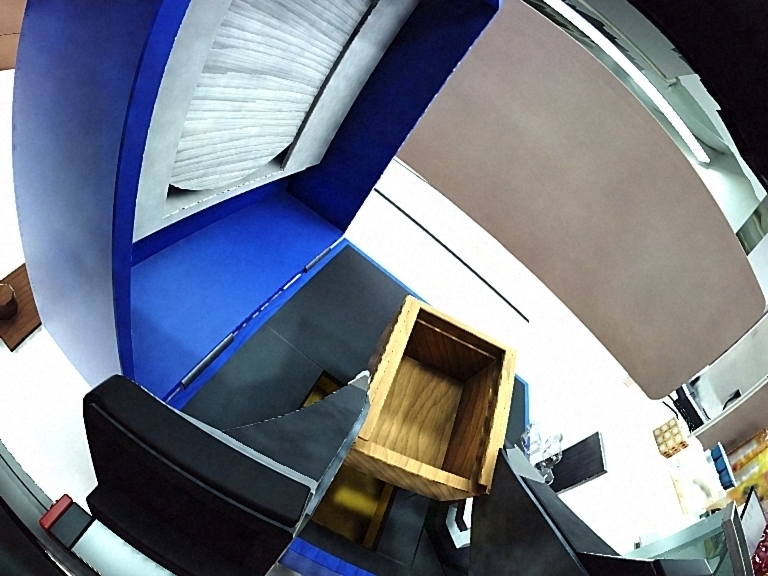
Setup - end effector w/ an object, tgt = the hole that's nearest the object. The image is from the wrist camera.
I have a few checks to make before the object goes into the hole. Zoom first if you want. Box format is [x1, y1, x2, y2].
[210, 226, 560, 576]
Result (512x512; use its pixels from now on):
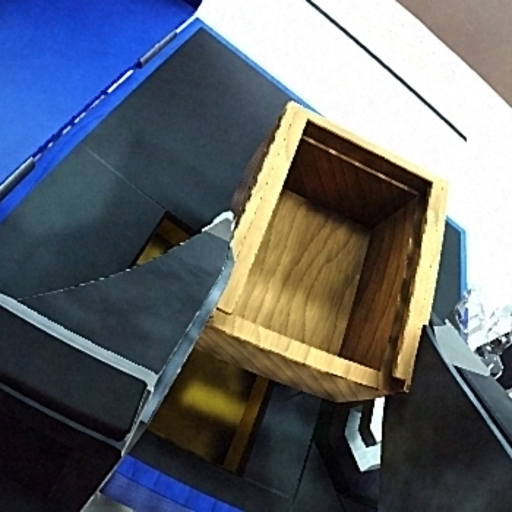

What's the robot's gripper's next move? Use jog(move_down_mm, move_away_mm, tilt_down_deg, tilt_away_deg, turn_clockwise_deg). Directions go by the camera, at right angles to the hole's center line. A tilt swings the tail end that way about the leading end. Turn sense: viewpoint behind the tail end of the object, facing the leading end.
jog(0.2, -23.2, 0, 19, 6)

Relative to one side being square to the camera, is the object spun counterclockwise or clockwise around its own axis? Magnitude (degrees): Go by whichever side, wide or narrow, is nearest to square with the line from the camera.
34 deg counterclockwise

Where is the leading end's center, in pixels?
[290, 280]

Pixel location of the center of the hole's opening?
[199, 338]

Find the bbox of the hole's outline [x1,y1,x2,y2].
[60, 211, 300, 477]

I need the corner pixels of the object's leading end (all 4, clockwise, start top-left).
[246, 165], [383, 230], [337, 403], [169, 337]

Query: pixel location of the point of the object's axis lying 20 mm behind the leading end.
[321, 259]

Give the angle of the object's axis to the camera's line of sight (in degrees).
26

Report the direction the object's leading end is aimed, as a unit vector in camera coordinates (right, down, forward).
[-0.31, 0.57, 0.76]

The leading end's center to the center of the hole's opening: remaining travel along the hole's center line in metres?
0.0161 m

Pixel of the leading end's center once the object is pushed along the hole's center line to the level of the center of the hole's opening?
[256, 302]

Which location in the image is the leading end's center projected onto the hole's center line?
[231, 318]

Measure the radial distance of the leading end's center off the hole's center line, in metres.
0.0232
